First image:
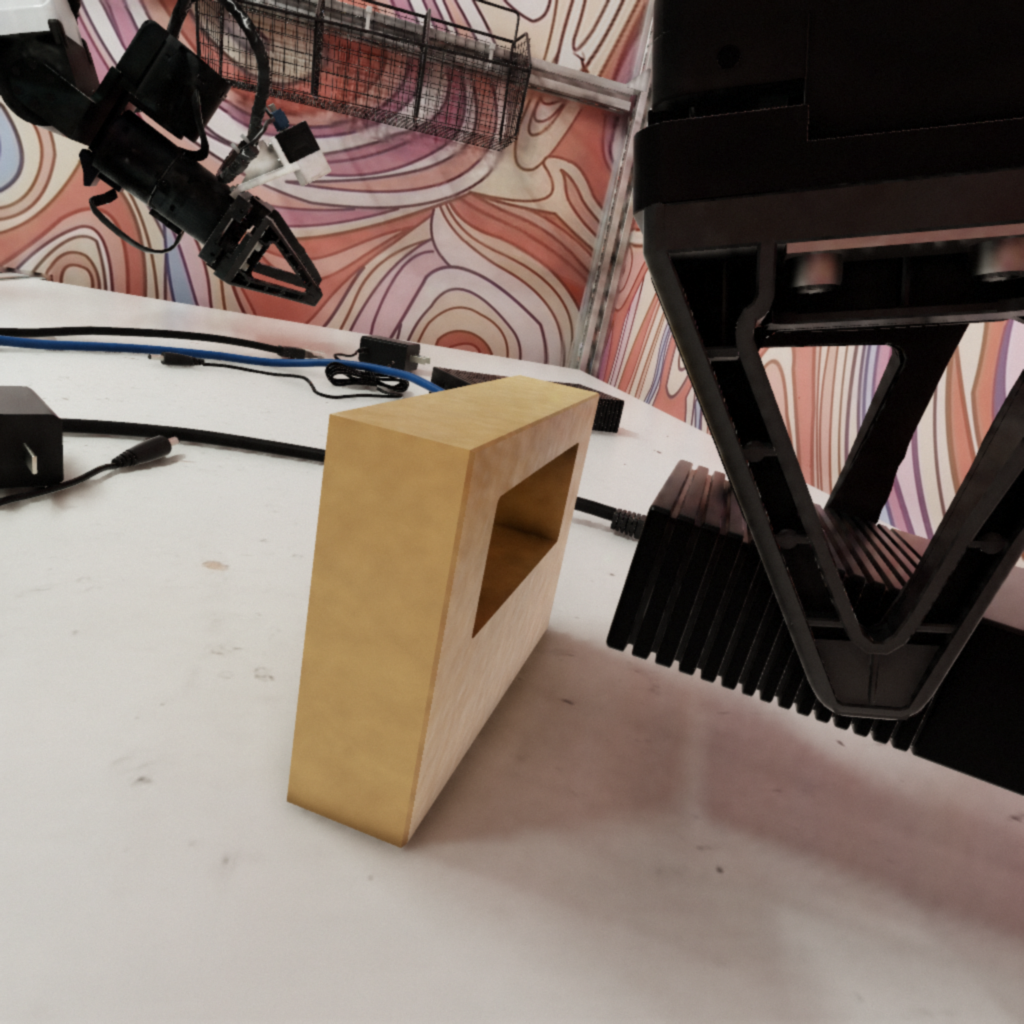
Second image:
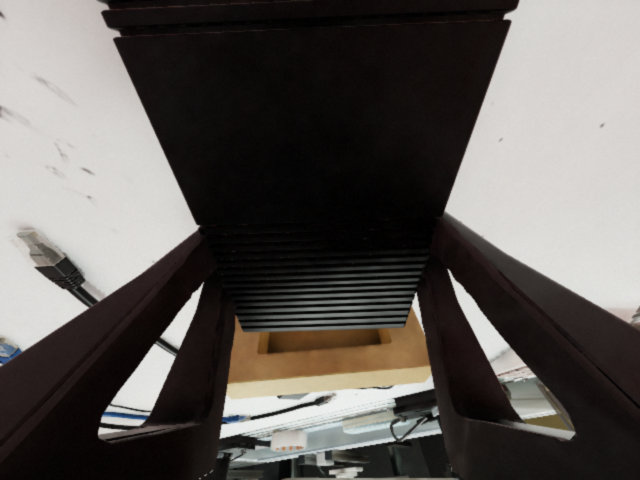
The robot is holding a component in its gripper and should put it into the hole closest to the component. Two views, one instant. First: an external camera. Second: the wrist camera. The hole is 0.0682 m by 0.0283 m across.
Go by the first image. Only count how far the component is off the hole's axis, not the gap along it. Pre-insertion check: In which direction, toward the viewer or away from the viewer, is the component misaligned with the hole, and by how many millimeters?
Toward the viewer, 2 mm
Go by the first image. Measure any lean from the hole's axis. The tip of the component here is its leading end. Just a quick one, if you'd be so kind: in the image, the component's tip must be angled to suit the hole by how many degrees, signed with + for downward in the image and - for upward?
+3°
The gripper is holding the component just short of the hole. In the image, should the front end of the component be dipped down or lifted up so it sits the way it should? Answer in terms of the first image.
down
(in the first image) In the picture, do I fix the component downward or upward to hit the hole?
Fix it downward in the picture.
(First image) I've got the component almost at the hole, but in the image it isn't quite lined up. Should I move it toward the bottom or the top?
bottom
